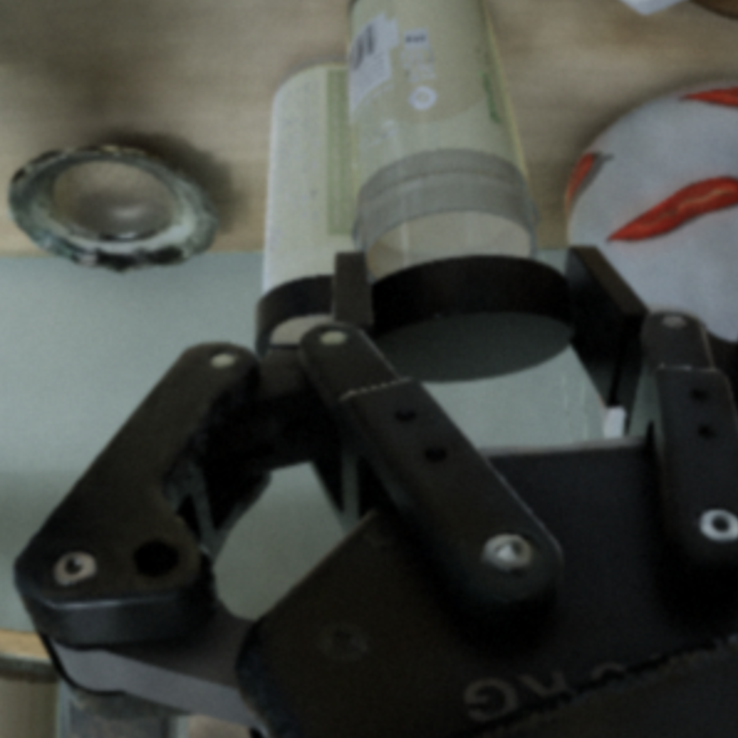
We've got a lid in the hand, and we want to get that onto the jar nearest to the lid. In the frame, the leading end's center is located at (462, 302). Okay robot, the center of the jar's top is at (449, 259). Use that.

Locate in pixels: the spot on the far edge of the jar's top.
(454, 301)
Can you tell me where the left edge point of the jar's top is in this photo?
(359, 270)
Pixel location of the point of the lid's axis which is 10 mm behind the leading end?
(466, 341)
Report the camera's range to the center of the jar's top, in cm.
18.4 cm
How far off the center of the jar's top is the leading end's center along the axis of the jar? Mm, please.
14.7 mm
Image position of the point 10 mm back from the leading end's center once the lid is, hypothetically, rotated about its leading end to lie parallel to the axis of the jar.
(466, 339)
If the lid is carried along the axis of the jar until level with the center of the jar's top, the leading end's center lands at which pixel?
(456, 251)
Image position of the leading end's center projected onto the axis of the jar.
(455, 310)
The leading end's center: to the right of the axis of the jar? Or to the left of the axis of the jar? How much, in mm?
1.9 mm right
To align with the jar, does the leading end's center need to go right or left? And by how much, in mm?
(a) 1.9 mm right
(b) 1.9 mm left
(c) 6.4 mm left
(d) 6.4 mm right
b
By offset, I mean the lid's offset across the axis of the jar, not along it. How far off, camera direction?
4.0 mm too close to the camera.
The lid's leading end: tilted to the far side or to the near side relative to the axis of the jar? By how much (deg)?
5° to the near side
